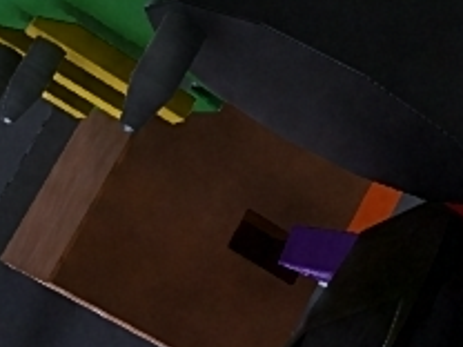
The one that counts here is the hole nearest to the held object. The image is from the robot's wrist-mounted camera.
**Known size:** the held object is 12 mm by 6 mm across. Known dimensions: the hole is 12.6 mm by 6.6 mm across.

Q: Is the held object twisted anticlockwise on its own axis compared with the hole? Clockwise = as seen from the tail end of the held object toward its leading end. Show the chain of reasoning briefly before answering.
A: Across its leading end, its midline runs from (313, 278) to (328, 239)
Matched to the hole, that would run from (311, 277) to (331, 240)
So it's rolled about 7° anticlockwise
Answer: Yes
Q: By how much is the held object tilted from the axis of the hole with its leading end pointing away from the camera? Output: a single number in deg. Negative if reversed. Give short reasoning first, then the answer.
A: Leading end at (321, 259)
10 mm back along its center line: (347, 264)
If it were straight, that would be at (355, 267)
The difference has a component of 7.9 px nearer to the camera
At about 6.3 px/mm, that's 7.9 / 6.3 = 1.3 mm
Its tail end leans asin(1.3 / 10) = 7° that way, so its leading end points further from the camera
Answer: 7
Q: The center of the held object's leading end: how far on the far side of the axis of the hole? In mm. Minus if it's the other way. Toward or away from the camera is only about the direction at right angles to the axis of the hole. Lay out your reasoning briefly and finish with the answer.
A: Leading end at (321, 259), hole at (270, 247)
Gap along the axis ≈ 8.8 mm
Pushed straight in, it lands at (294, 252)
Its miss has a component of 23.9 px further from the camera
Scale that way ≈ 5.95 px/mm
Offset = 23.9 / 5.95 = 4.0 mm
Answer: 4.0
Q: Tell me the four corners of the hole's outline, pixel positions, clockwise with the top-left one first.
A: (248, 207), (313, 248), (292, 286), (226, 246)
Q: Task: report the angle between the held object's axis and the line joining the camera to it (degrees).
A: 22
